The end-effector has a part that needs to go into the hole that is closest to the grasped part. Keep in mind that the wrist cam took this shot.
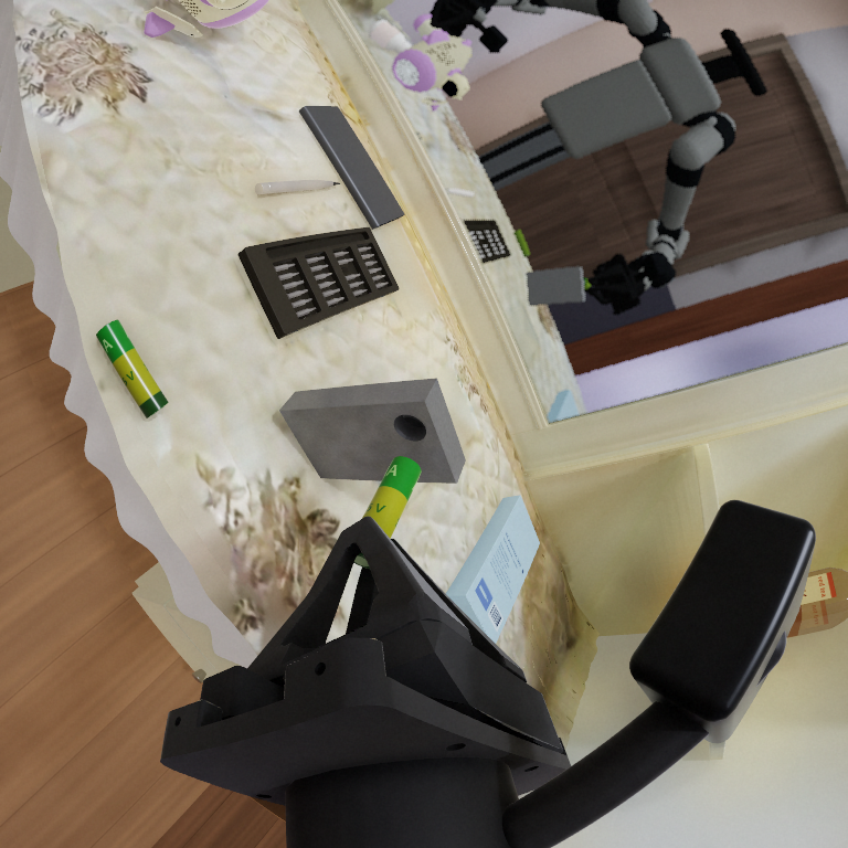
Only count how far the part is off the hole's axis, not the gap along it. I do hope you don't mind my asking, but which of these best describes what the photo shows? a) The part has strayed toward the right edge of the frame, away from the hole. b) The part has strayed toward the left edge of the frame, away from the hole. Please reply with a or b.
a

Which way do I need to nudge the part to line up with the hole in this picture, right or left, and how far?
Left, 6.8 mm

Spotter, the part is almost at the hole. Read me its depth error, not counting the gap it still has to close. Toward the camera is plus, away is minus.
+2.5 mm

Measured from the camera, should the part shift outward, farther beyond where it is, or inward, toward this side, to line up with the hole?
Outward

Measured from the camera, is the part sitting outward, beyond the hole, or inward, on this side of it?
Inward

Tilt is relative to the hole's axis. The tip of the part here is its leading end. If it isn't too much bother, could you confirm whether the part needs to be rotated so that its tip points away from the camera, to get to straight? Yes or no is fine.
Yes

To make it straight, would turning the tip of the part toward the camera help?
No

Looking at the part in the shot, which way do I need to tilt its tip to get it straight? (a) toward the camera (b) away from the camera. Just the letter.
b
